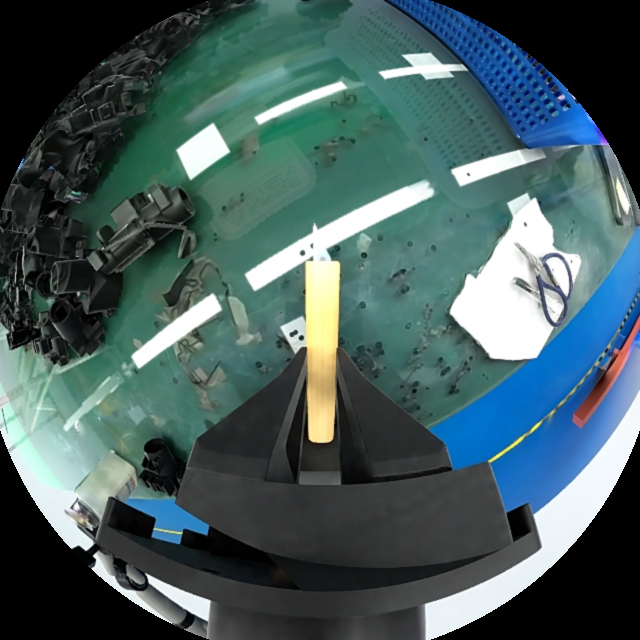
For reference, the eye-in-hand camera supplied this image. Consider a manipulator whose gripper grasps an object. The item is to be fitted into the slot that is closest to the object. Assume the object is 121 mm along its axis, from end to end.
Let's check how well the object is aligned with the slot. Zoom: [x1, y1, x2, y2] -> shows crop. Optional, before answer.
[260, 360, 360, 460]
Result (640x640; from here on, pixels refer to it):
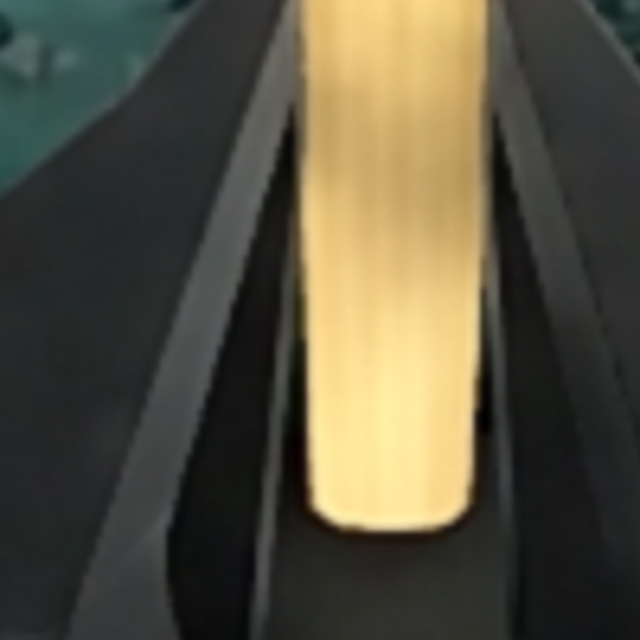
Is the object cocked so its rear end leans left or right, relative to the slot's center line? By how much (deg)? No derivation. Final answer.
right, 2°
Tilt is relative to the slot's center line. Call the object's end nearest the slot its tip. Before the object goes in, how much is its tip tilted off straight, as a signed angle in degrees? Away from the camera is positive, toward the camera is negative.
-16°
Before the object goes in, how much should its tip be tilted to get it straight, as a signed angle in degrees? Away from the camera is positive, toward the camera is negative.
+16°
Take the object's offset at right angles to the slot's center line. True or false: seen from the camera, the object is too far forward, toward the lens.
True
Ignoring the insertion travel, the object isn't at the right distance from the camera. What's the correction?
Move it farther from the camera.
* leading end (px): (390, 511)
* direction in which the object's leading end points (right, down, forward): [-0.01, 0.96, 0.26]
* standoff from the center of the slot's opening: 3 mm
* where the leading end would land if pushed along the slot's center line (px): (390, 524)
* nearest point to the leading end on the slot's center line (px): (390, 492)
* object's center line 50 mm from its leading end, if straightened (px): (380, 174)
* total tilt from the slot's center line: 16°
